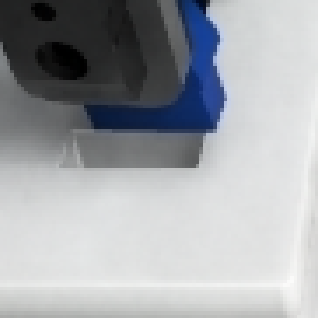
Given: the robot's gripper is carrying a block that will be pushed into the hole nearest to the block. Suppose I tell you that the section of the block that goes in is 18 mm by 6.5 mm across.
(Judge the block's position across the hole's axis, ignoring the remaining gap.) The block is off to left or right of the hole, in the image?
Right

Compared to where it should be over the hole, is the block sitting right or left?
right

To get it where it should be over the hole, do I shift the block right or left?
left

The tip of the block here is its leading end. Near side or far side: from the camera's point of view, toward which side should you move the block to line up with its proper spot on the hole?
Near side

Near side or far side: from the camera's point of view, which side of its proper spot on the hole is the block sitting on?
Far side

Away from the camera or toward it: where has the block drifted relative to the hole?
Away from it

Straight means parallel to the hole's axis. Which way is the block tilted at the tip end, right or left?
Right

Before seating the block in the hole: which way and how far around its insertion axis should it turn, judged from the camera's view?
counterclockwise 7°

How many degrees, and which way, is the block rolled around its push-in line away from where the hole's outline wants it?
7° clockwise.
